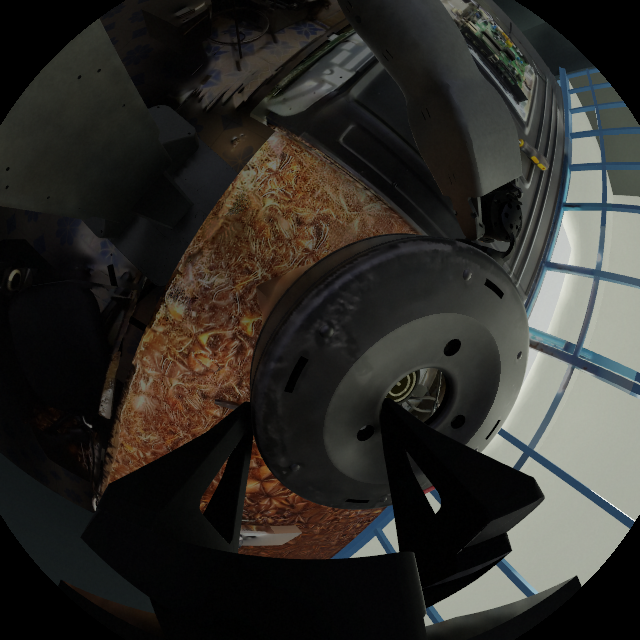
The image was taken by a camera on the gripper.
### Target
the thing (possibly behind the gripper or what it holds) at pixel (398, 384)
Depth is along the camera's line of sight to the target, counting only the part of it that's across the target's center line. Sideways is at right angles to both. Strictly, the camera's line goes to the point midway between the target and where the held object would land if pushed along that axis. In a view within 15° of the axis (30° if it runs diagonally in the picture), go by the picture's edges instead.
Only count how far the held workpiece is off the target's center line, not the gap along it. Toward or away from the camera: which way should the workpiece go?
Away from the camera
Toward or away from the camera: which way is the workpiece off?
Toward the camera
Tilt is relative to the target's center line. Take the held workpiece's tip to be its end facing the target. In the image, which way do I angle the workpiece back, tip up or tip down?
Tip down
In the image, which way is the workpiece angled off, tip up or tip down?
Tip up
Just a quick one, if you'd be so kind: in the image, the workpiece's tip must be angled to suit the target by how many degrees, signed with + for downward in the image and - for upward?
+6.5°
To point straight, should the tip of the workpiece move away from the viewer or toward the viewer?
toward
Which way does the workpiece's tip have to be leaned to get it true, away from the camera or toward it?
Toward
